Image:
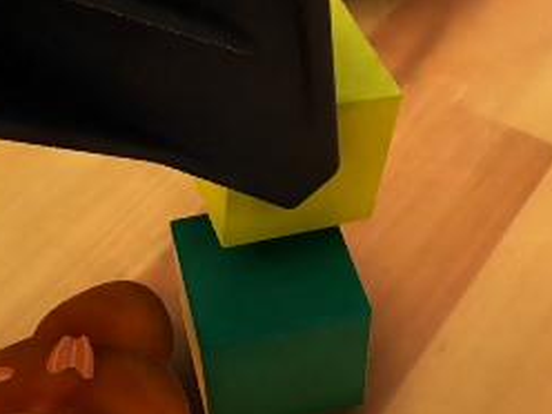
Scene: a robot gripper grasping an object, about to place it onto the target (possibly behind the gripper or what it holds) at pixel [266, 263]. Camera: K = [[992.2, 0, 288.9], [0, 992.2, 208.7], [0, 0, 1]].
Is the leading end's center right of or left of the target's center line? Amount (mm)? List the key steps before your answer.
Leading end at (271, 176), target at (266, 263)
Gap along the axis ≈ 3.1 mm
Pushed straight on, it lands at (271, 188)
Its miss has a component of 7.0 px right
Scale that way ≈ 5.58 px/mm
Offset = 7.0 / 5.58 = 1.3 mm
Answer: right, 1.3 mm

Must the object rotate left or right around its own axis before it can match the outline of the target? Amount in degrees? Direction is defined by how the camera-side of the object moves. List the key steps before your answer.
Across its leading end, its midline runs from (196, 189) to (341, 163)
Matched to the target, that would run from (194, 184) to (344, 169)
So it's rolled about 6° right
Answer: left, 6°

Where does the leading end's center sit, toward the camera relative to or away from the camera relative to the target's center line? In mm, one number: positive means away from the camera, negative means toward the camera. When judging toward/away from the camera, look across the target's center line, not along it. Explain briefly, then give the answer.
Leading end at (271, 176), target at (266, 263)
Gap along the axis ≈ 3.1 mm
Pushed straight on, it lands at (271, 188)
Its miss has a component of 74.8 px away from the camera
Scale that way ≈ 4.16 px/mm
Offset = 74.8 / 4.16 = 18.0 mm
Answer: +18.0

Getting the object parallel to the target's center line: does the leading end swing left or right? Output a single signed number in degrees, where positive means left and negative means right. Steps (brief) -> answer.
Leading end at (271, 176)
10 mm back along its center line: (276, 136)
If it were straight, that would be at (269, 136)
The difference has a component of 6.9 px right
At about 5.69 px/mm, that's 6.9 / 5.69 = 1.2 mm
Its top leans asin(1.2 / 10) = 7° that way, so its leading end points left
Answer: -7

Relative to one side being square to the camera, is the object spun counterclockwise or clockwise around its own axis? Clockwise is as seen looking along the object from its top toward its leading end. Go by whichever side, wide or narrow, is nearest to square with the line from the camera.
counterclockwise

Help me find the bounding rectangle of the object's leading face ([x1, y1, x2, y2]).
[174, 113, 373, 250]

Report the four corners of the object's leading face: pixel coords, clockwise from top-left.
(174, 135), (313, 113), (373, 219), (221, 250)

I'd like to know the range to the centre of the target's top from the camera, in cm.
17.2 cm

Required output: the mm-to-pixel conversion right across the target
5.8
